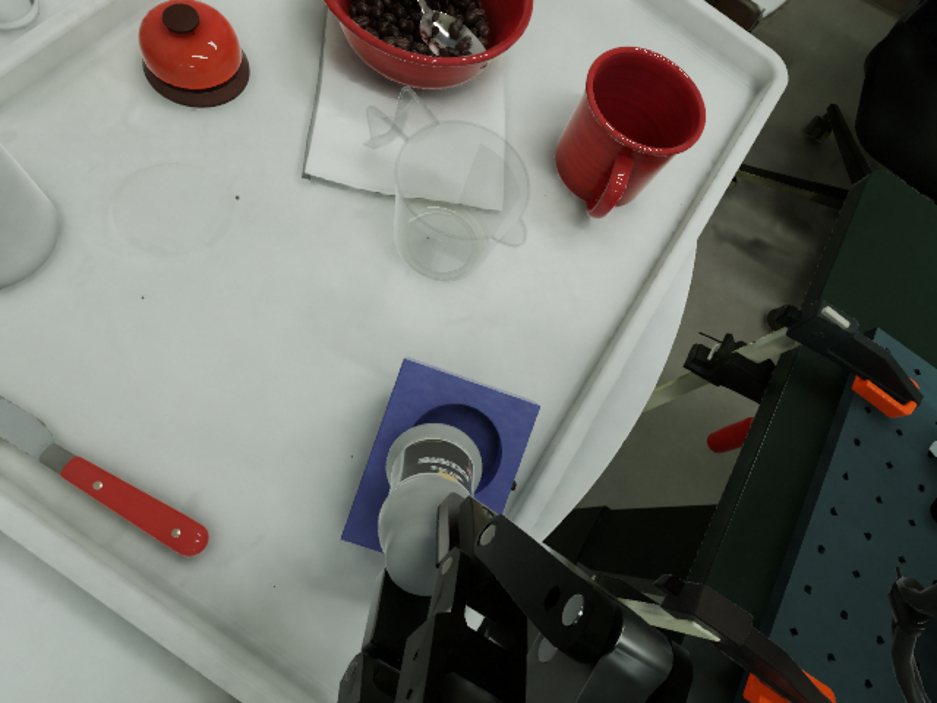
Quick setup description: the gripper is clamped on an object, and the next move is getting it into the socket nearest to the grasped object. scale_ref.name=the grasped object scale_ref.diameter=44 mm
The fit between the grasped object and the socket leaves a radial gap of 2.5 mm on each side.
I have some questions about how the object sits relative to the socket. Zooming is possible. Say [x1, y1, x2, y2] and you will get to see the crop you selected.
[300, 370, 610, 680]
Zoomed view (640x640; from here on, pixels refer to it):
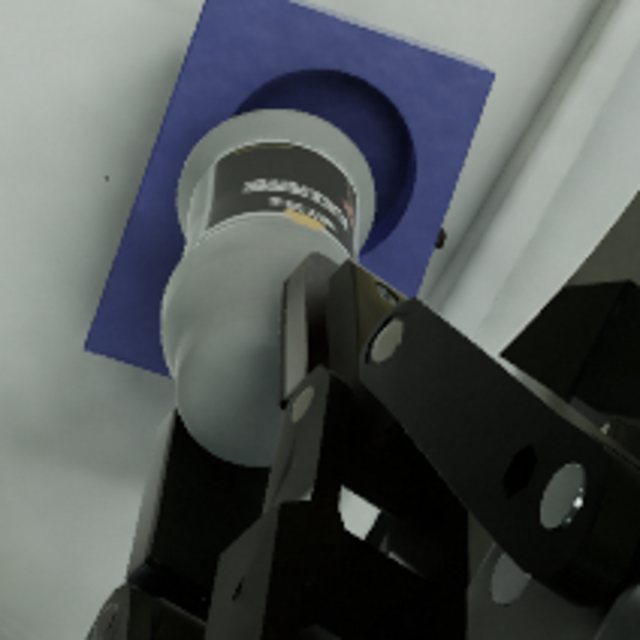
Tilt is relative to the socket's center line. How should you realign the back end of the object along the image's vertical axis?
Tilt it up
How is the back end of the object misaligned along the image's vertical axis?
Tilted down
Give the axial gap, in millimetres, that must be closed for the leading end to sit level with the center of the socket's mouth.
Can't tell exactly from nearly end-on: about 2 to 32 mm. A look from the side would help.
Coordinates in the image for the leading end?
(276, 197)
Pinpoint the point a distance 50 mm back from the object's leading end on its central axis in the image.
(264, 330)
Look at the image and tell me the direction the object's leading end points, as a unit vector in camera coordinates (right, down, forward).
[-0.02, -0.29, 0.96]
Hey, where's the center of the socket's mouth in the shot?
(317, 168)
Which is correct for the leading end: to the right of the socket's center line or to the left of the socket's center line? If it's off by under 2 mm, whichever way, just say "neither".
Left
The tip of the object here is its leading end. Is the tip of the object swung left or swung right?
It's swung right.
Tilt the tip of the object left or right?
Left
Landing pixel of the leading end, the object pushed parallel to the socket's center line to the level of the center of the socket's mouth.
(277, 172)
